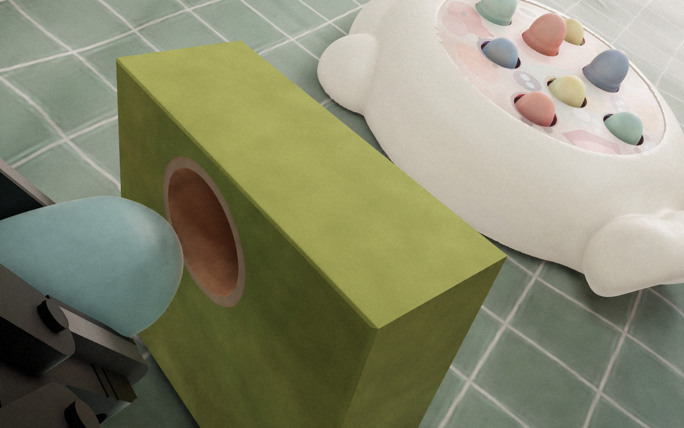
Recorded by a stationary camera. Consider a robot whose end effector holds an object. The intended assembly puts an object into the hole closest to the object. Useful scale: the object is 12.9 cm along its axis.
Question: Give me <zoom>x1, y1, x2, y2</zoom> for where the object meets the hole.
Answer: <zoom>10, 30, 340, 360</zoom>
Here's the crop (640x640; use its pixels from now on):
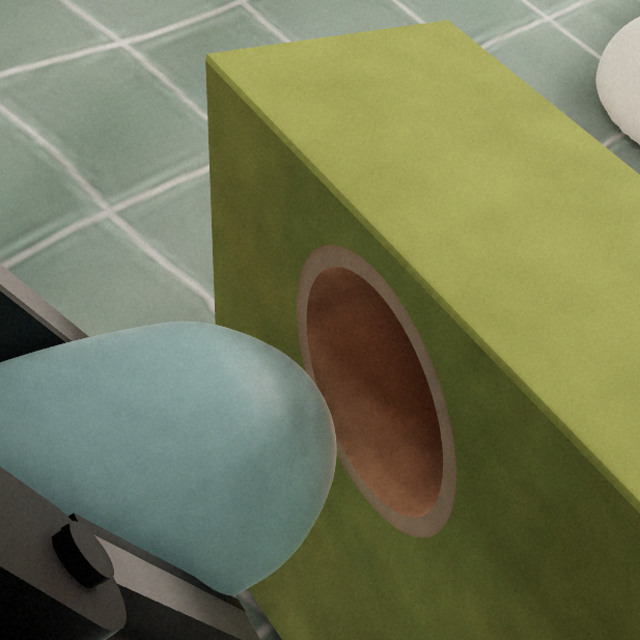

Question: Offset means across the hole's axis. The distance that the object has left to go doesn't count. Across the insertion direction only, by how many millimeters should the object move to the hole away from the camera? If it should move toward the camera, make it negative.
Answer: +2.6 mm

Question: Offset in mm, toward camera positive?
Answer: 2.6 mm
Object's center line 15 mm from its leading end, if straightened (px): (195,455)
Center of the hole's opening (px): (370,393)
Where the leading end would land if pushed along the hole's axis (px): (379,391)

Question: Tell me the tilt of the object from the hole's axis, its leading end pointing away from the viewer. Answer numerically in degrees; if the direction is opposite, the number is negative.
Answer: -1

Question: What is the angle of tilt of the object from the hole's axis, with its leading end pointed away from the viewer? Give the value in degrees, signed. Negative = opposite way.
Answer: -1
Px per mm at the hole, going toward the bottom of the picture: 8.2
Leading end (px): (322,411)
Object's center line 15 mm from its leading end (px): (195,456)
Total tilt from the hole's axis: 1 deg
